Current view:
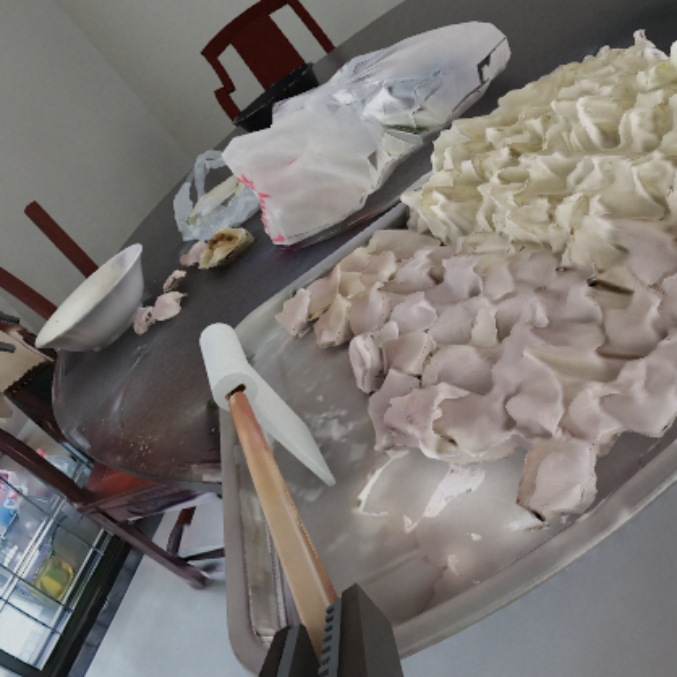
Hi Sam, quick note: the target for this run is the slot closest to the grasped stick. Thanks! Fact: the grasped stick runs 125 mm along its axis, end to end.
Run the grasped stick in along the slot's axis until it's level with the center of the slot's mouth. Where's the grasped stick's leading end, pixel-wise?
(231, 385)
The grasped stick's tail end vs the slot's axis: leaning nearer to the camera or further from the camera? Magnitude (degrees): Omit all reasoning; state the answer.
1° further
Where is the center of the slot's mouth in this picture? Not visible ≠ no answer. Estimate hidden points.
(235, 392)
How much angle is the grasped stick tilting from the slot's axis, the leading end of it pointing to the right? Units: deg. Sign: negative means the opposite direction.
-1
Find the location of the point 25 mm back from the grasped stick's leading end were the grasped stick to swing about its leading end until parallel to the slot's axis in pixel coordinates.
(248, 435)
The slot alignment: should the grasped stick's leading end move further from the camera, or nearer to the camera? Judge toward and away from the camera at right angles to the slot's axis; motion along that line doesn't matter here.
further
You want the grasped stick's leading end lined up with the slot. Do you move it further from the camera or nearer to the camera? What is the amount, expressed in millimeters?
3 mm further
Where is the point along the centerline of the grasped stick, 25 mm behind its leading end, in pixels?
(250, 435)
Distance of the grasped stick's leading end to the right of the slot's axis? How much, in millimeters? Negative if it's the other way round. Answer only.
0
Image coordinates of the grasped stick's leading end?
(235, 396)
